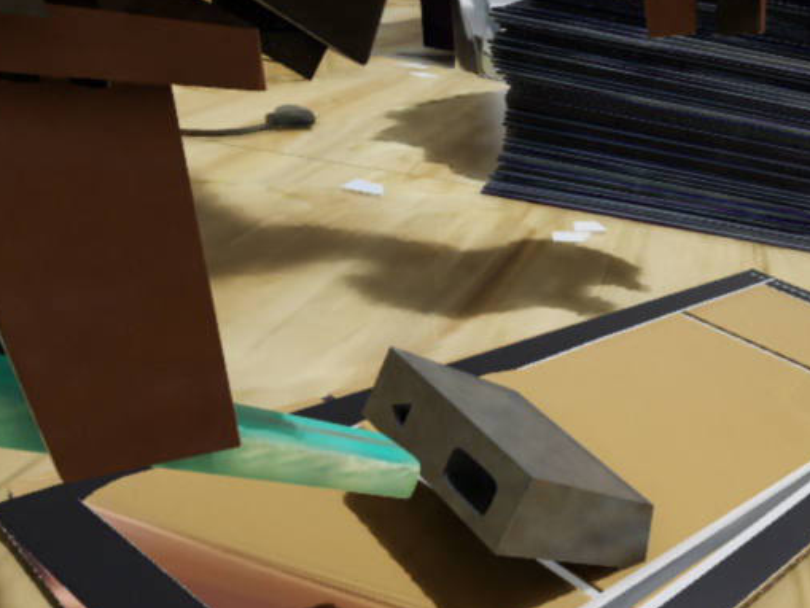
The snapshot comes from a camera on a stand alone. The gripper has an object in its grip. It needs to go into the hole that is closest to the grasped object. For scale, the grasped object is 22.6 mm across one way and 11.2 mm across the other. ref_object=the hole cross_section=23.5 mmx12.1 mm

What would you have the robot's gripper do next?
Roll the object 6.4° clockwise, as seen from its back end. Then slide it straight in.
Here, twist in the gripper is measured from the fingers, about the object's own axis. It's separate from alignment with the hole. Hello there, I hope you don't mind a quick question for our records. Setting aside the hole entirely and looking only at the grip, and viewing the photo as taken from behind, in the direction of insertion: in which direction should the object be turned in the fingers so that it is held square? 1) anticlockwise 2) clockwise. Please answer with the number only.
2
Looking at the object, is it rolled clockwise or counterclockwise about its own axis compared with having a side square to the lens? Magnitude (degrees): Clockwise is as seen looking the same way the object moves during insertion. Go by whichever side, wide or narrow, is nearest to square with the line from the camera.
Clockwise, 18.5°
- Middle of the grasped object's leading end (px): (397, 465)
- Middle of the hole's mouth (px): (468, 481)
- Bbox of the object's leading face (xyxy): [368, 430, 427, 503]
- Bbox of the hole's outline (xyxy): [442, 447, 497, 516]
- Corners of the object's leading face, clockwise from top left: (381, 430), (427, 464), (413, 503), (368, 467)
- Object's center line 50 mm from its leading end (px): (176, 428)
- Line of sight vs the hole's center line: 51.0°
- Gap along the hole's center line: 23.4 mm
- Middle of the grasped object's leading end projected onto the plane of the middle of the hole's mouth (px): (469, 480)
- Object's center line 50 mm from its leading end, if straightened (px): (174, 420)
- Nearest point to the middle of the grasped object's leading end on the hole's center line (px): (396, 466)
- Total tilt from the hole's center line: 2.4°
